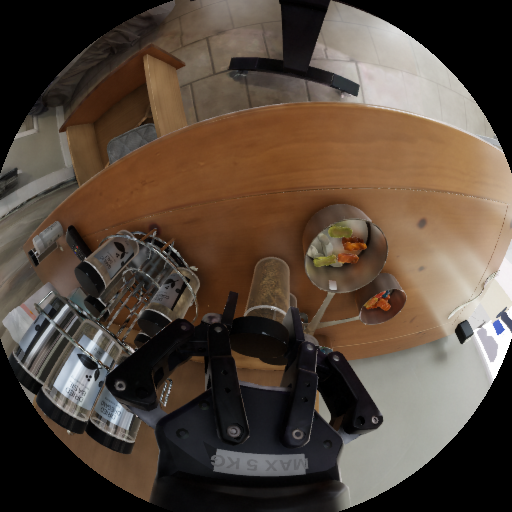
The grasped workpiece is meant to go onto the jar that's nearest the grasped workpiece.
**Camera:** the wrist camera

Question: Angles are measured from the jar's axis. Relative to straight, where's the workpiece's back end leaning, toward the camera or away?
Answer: It's leaning away from the camera.
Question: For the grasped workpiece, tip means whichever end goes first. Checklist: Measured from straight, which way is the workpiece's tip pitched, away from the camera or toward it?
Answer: The tip is pitched 4° toward the camera.
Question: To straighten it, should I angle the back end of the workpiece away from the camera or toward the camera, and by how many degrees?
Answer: Toward the camera, 4 degrees
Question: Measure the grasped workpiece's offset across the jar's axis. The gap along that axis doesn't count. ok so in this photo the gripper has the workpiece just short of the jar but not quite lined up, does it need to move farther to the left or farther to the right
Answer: farther to the right
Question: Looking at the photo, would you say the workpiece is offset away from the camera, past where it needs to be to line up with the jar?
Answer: No
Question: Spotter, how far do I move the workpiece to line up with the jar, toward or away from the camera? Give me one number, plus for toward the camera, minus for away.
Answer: -25 mm
